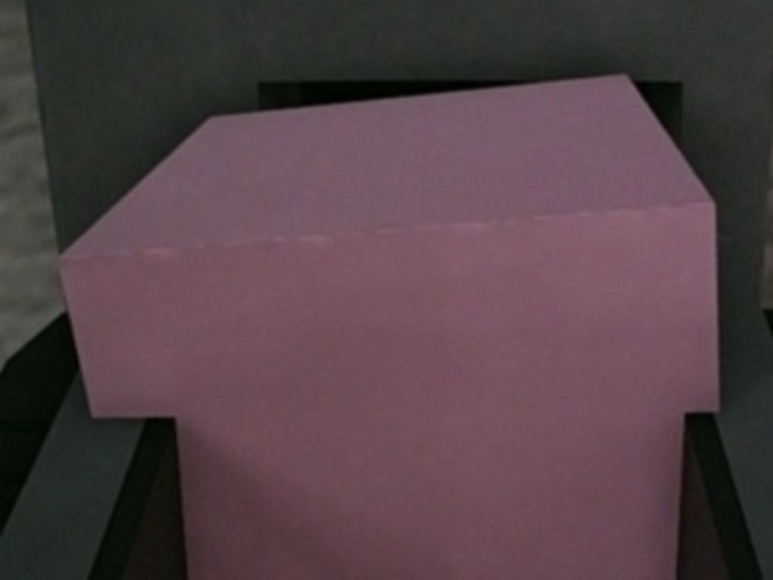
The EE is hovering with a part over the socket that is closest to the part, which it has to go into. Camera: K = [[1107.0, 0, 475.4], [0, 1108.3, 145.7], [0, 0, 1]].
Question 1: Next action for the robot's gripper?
Turn the part 5 deg clockwise, as seen from its back end. Shift the part 2.8 mm right and 0.6 mm farther from the camera. Then guide it straight in.
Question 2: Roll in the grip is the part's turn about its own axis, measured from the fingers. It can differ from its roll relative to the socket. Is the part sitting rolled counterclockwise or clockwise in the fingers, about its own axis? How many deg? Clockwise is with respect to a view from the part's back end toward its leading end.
6 deg counterclockwise
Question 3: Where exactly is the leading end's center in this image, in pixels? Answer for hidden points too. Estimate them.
(444,293)
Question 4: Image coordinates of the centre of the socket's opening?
(476,280)
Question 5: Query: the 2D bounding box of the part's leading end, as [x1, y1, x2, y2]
[210, 71, 658, 493]
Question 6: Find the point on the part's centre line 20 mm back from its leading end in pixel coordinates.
(440,405)
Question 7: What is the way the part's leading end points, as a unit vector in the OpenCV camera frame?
[-0.01, -0.26, 0.97]
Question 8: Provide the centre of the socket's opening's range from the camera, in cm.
10.1 cm
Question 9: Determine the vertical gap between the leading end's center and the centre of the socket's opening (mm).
4.5
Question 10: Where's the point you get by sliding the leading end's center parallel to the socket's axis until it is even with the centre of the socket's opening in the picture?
(446,272)
